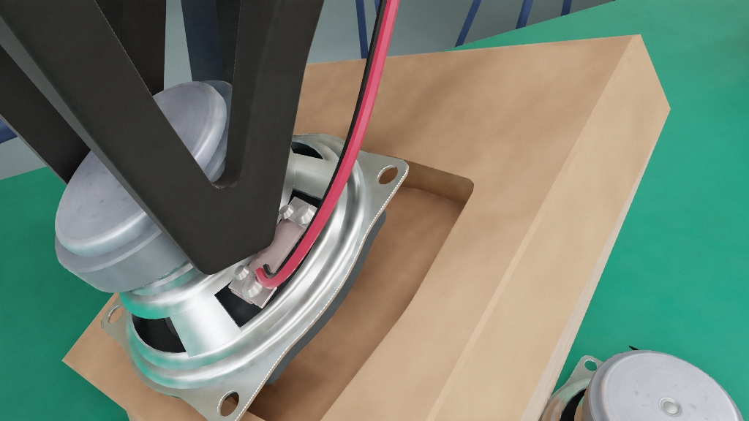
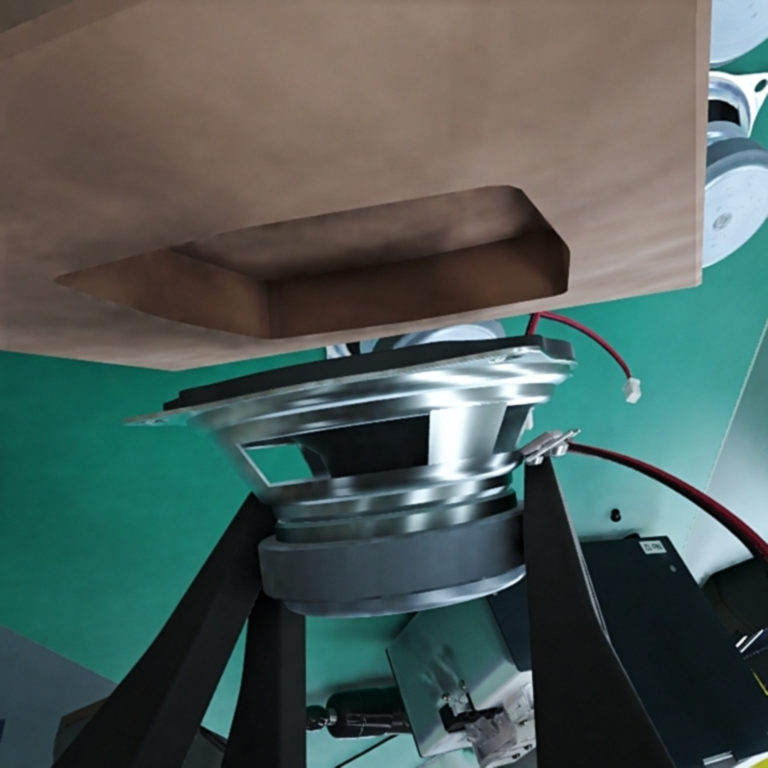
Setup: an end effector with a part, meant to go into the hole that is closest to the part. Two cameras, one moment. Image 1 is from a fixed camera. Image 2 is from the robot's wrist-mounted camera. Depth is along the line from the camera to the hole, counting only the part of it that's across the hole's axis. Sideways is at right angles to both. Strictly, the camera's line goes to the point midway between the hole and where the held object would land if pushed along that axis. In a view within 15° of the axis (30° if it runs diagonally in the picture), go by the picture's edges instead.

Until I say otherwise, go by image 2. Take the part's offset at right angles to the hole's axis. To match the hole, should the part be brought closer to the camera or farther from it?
Closer
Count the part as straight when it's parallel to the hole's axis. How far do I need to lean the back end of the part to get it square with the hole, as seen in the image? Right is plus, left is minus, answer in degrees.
-3°
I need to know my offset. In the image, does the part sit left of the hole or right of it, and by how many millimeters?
Right of it, 3.1 mm
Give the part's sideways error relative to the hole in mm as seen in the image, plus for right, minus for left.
+3.1 mm
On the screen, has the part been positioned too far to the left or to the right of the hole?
It has been positioned too far to the right.
